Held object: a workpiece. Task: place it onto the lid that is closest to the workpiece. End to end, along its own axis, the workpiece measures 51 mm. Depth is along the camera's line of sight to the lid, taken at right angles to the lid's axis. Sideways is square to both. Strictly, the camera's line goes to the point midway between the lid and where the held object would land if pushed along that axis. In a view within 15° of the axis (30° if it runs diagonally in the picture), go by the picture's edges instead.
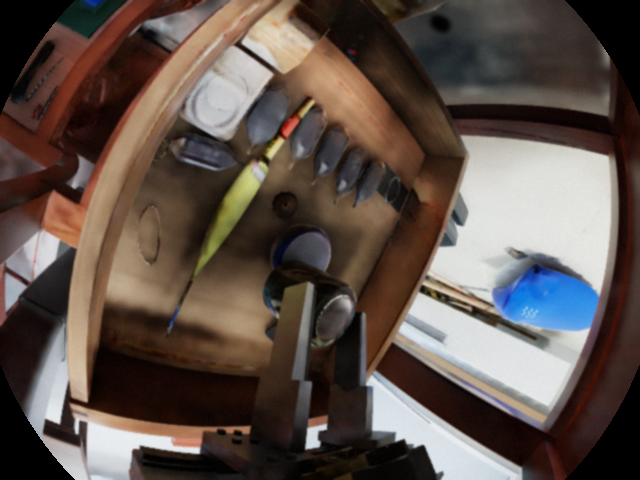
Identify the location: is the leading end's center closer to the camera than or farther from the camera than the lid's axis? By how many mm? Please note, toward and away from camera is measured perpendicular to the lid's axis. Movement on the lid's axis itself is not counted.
3.5 mm closer
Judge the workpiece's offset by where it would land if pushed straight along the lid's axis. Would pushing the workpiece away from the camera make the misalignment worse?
No
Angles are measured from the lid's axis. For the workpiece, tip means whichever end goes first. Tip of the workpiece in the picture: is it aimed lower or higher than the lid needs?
lower
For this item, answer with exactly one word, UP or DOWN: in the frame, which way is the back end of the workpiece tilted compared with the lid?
UP
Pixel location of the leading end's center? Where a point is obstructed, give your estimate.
(286, 285)
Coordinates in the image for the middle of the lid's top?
(306, 258)
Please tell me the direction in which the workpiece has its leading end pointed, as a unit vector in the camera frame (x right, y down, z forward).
[-0.62, -0.15, 0.77]
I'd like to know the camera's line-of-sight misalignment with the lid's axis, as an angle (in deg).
38
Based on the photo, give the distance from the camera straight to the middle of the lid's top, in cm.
16.6 cm
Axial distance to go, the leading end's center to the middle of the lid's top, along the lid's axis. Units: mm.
4.4 mm
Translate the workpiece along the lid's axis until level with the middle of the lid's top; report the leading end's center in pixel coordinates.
(283, 283)
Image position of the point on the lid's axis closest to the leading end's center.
(310, 260)
